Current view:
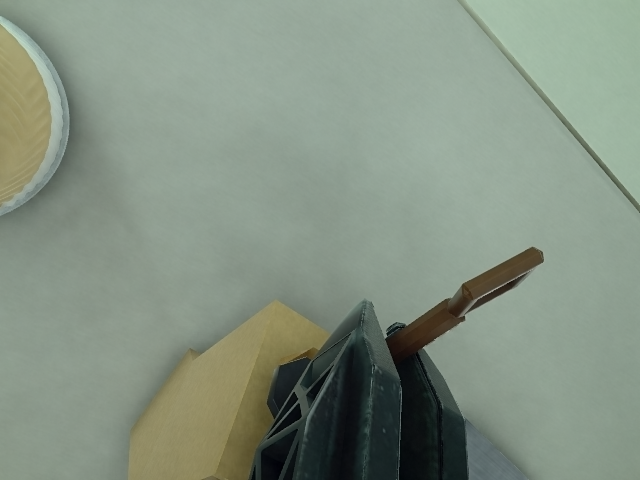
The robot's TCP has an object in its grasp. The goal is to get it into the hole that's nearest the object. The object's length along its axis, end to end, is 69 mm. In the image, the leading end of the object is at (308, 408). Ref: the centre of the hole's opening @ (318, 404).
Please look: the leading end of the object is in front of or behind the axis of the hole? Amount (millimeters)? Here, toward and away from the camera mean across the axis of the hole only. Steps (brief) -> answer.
Leading end at (308, 408), hole at (318, 404)
Gap along the axis ≈ 7.6 mm
Pushed straight in, it lands at (292, 416)
Its miss has a component of 28.9 px toward the viewer
Scale that way ≈ 3.06 px/mm
Offset = 28.9 / 3.06 = 9.4 mm
Answer: in front, 9.4 mm
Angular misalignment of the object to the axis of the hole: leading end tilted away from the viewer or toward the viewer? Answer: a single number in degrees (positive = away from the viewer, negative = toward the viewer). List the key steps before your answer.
If it were straight, the object would be seen about 37° from end-on
It's seen about 46° from end-on
Its rear end leans 46 - 37 = 9° away from the viewer, so its leading end points toward the viewer
Answer: -9
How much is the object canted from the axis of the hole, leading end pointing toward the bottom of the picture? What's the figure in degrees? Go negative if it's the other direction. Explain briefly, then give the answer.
Leading end at (308, 408)
50 mm back along its center line: (460, 306)
If it were straight, that would be at (458, 341)
The difference has a component of 32.2 px toward the top of the picture
At about 5.32 px/mm, that's 32.2 / 5.32 = 6.1 mm
Its rear end leans asin(6.1 / 50) = 7° that way, so its leading end points toward the bottom of the picture
Answer: +7
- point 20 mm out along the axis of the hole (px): (365, 383)
